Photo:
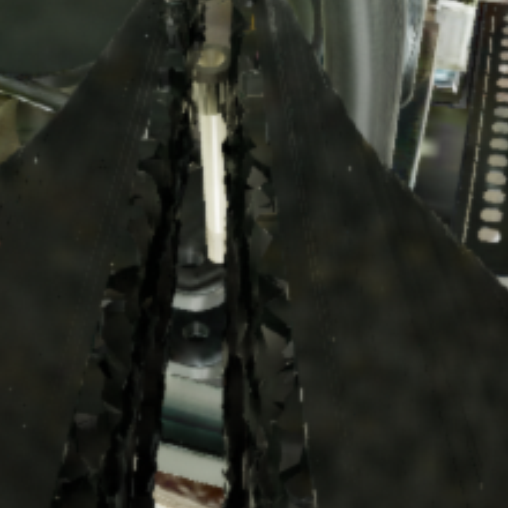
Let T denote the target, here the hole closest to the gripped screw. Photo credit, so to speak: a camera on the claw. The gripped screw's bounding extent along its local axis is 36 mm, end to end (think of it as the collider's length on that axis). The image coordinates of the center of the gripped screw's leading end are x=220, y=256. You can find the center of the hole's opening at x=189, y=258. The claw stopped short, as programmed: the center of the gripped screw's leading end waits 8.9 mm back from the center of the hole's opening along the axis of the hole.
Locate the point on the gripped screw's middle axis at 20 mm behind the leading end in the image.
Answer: x=215, y=156
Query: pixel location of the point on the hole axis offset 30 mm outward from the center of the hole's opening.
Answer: x=178, y=114
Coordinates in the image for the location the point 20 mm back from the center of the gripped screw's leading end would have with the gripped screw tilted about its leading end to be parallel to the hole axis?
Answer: x=215, y=156
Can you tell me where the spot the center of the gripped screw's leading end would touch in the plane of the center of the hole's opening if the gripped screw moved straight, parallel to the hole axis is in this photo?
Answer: x=222, y=293
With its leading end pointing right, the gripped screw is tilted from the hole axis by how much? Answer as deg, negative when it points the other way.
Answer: 0
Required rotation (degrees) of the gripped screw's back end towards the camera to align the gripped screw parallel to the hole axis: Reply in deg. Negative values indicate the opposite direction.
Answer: 0
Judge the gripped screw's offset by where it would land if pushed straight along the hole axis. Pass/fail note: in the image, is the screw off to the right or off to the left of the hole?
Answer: Off to the right
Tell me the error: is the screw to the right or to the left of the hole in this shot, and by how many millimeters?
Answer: To the right, 4 millimeters
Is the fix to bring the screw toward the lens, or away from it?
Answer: Away from the lens, 7 mm.
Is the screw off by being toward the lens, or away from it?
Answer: Toward the lens, 7 mm.
